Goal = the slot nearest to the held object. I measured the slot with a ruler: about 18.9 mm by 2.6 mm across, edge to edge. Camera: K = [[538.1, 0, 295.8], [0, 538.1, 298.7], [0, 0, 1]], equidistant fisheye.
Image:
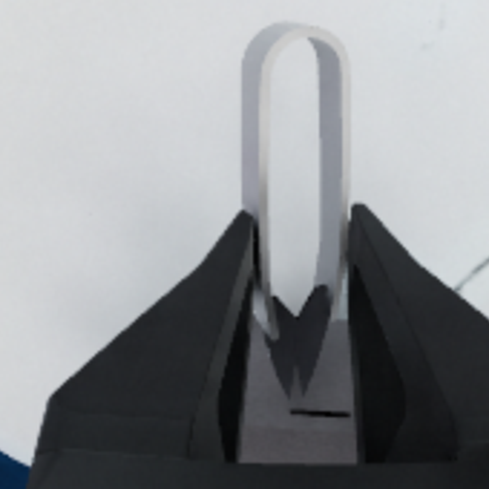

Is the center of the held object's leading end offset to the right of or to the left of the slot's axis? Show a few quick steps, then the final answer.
Leading end at (296, 399), slot at (319, 413)
Gap along the axis ≈ 6.0 mm
Pushed straight in, it lands at (296, 413)
Its miss has a component of 23.7 px to the left
Scale that way ≈ 3.23 px/mm
Offset = 23.7 / 3.23 = 7.3 mm
Answer: Left

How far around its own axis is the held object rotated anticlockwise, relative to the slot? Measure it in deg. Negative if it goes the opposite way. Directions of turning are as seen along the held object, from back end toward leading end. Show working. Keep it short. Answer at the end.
Across its leading end, its midline runs from (287, 402) to (304, 397)
Matched to the slot, that would run from (287, 399) to (305, 400)
So it's rolled about 27° anticlockwise
Answer: 27

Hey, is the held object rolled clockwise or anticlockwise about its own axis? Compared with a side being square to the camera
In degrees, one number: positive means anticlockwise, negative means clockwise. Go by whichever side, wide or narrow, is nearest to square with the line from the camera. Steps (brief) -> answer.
Across its leading end, its midline runs from (287, 402) to (304, 397)
Square to the camera, that would run from (287, 399) to (305, 399)
So it's rolled about 21° anticlockwise
Answer: 21

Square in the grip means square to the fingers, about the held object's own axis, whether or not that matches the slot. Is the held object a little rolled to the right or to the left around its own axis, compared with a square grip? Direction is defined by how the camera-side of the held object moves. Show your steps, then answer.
Across its leading end, its midline runs from (287, 402) to (304, 397)
Square in the fingers, that would run from (287, 399) to (305, 399)
So it's rolled about 21° to the right
Answer: Right

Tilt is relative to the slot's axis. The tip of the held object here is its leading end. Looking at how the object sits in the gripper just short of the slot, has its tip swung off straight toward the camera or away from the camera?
Its tip has swung 3° away from the camera.

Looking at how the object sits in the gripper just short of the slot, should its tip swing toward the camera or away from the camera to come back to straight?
Its tip should swing 3° toward the camera.
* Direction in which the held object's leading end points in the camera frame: [0.00, 0.80, 0.59]
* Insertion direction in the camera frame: [-0.01, 0.84, 0.55]
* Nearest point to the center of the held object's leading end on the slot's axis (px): (320, 399)
